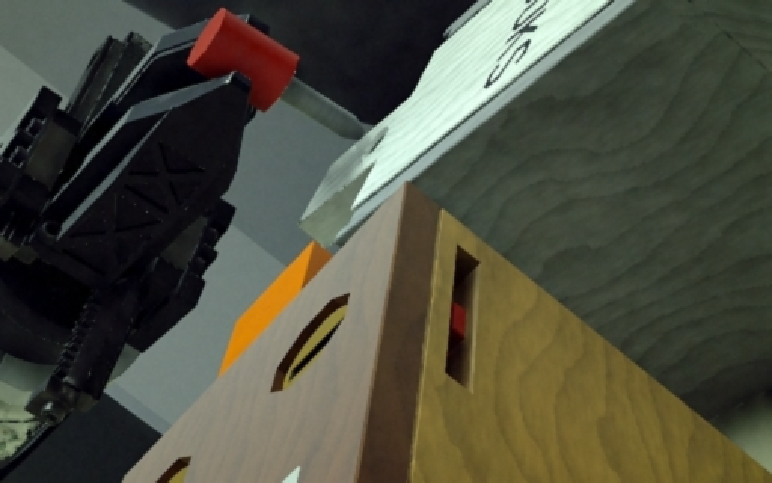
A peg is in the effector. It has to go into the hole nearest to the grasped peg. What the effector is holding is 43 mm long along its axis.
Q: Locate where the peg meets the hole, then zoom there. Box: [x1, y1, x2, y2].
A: [270, 0, 460, 190]
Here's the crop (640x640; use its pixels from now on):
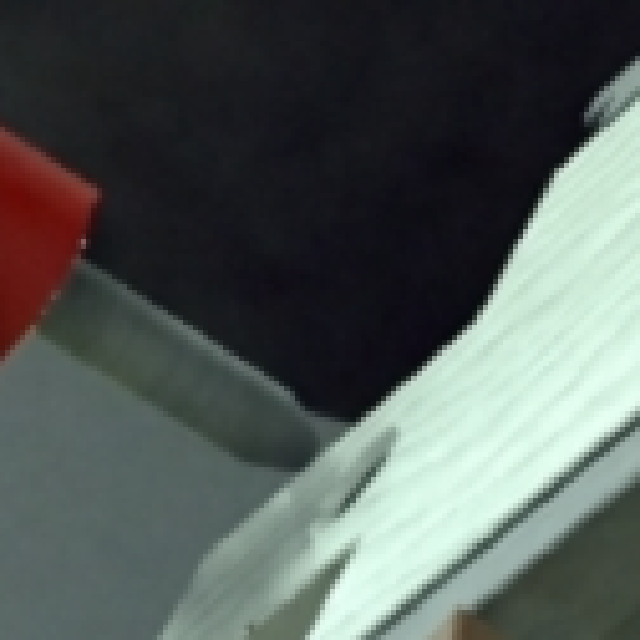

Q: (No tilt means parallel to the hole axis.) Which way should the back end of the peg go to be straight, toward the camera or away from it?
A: Away from the camera, by 6°.

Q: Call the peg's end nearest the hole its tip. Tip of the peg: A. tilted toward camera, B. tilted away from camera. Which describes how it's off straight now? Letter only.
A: B

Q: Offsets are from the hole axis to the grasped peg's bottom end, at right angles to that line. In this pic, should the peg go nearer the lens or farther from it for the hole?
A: Nearer

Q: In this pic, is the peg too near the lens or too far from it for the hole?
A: Too far
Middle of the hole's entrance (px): (354, 480)
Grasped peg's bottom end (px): (310, 455)
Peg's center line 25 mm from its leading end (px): (9, 265)
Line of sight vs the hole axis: 79°
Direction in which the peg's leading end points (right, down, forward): [0.81, 0.49, 0.33]
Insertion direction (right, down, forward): [0.76, 0.60, 0.23]
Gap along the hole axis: 2 mm
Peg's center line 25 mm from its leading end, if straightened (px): (27, 227)
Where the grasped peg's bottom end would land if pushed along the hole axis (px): (328, 470)
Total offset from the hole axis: 10 mm
